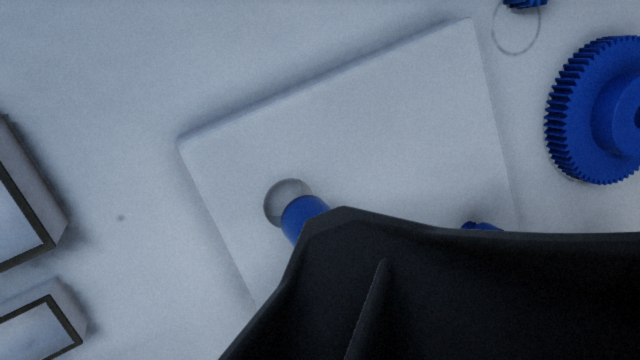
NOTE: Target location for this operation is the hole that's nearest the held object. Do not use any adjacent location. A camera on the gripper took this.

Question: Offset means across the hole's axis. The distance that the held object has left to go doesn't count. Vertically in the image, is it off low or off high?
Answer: Low
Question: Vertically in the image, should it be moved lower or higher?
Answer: Higher
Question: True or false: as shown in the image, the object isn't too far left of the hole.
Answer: True
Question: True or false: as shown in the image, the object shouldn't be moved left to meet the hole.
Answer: False
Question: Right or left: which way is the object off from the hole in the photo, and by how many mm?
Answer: Right, 2.5 mm
